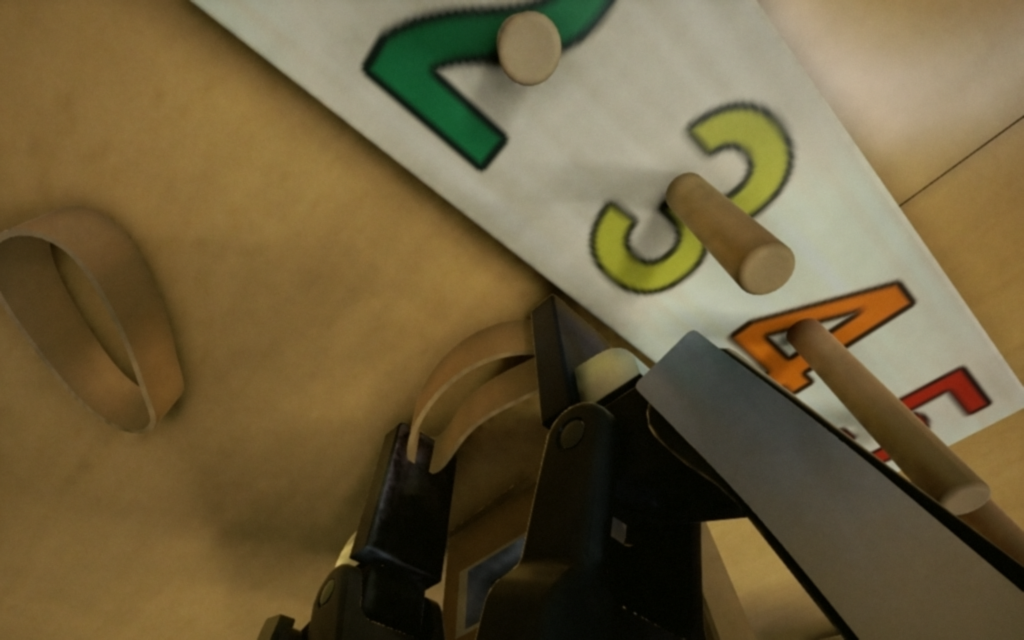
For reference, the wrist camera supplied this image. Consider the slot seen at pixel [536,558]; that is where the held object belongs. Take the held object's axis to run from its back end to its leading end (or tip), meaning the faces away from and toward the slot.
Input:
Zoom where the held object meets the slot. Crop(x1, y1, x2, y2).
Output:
crop(340, 120, 860, 640)
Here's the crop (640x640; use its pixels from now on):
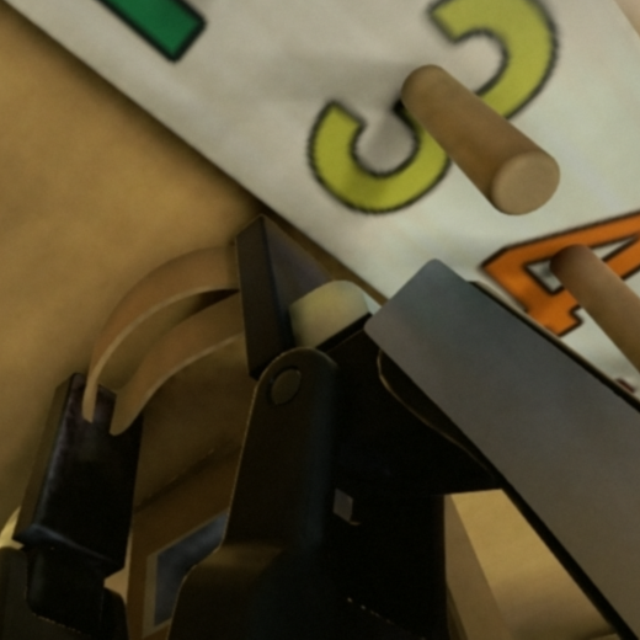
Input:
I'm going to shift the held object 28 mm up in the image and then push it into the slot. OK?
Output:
Not yet. That move goes the wrong way. Move the held object 28 mm down in the image. Then guide it straight in.
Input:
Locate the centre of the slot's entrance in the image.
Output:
(241, 540)
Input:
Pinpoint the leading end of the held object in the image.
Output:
(195, 356)
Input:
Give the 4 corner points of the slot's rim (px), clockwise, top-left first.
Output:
(157, 554), (335, 447), (354, 521), (153, 627)
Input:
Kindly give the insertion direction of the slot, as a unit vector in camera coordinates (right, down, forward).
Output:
[0.71, 0.58, 0.40]
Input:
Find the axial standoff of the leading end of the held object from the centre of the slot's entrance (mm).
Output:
34 mm
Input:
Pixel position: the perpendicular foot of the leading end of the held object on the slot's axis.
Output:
(124, 478)
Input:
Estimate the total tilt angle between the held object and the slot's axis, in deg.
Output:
1 deg
